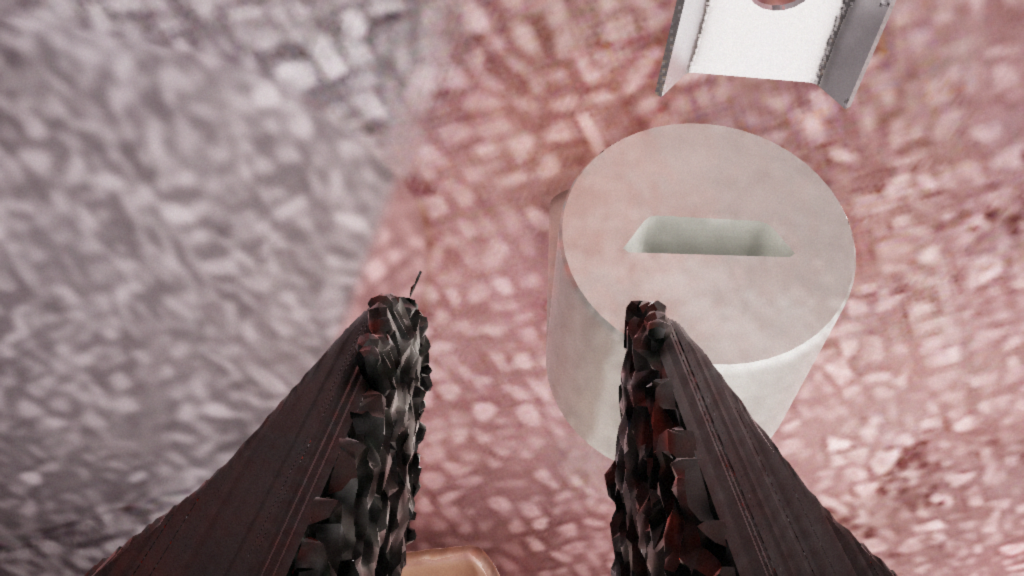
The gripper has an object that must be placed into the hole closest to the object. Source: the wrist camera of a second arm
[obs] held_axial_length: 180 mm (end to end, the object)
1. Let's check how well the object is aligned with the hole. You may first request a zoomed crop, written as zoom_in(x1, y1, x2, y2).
zoom_in(590, 0, 960, 370)
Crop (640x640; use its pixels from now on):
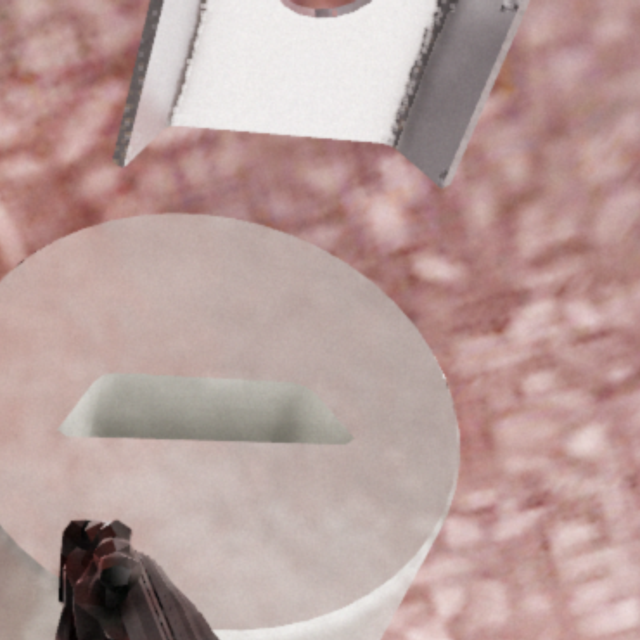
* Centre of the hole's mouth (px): (203, 407)
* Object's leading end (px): (278, 150)
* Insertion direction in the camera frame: [-0.03, 0.53, 0.85]
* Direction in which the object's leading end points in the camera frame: [-0.07, 0.60, 0.80]
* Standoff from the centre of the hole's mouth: 29 mm
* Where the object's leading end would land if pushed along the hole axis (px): (199, 410)
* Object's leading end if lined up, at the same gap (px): (283, 147)

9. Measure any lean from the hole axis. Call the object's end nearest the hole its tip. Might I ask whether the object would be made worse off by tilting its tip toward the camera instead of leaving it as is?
Yes

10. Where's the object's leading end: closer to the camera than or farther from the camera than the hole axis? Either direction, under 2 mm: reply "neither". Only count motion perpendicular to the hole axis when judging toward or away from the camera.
neither
